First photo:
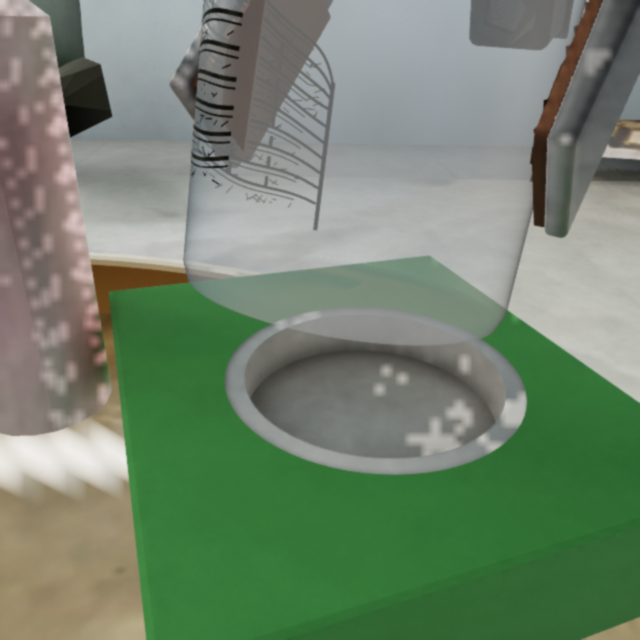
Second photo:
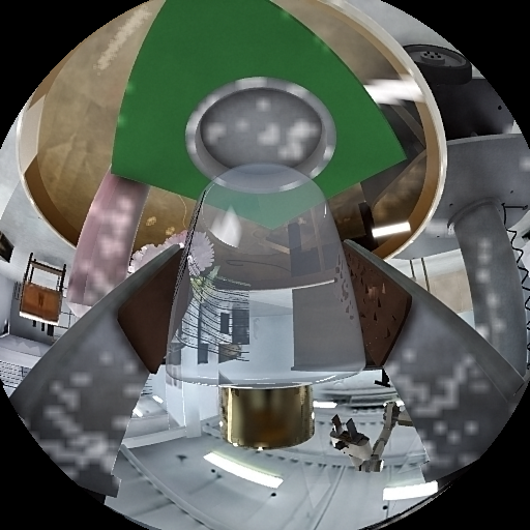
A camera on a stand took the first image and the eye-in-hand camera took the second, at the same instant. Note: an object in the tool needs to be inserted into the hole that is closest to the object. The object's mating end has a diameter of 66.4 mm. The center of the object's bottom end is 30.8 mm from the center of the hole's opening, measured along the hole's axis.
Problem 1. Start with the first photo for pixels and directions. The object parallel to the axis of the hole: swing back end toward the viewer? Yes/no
Yes
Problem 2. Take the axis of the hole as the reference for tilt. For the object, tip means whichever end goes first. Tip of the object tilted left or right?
Left
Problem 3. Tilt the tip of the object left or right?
Right
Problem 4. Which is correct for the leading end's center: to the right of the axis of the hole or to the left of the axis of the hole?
Left
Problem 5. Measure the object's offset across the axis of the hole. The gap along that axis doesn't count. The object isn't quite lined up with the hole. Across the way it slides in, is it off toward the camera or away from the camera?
toward
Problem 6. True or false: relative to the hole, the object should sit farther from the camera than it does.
True
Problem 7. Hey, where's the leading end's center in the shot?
(342, 293)
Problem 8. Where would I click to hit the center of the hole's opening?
(373, 372)
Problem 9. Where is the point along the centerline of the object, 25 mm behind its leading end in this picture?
(362, 173)
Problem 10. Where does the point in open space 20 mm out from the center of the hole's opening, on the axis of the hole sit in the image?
(378, 304)
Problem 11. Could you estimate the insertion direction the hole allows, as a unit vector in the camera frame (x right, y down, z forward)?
[-0.03, 0.89, 0.46]
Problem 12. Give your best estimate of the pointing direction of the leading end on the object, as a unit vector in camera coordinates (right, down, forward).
[-0.15, 0.94, 0.30]
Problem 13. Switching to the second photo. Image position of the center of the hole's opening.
(260, 147)
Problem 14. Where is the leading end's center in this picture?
(262, 217)
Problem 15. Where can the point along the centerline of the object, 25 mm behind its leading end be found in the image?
(262, 259)
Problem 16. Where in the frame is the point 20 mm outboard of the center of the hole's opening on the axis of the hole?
(260, 173)
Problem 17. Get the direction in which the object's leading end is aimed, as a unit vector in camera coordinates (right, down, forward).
[-0.03, -0.86, 0.52]
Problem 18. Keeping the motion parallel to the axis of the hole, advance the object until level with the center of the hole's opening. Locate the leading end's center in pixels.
(261, 174)
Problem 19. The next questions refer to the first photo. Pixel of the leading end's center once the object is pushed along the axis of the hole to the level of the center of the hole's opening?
(336, 412)
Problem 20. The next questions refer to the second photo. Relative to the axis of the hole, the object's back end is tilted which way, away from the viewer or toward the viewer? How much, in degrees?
12.0° toward
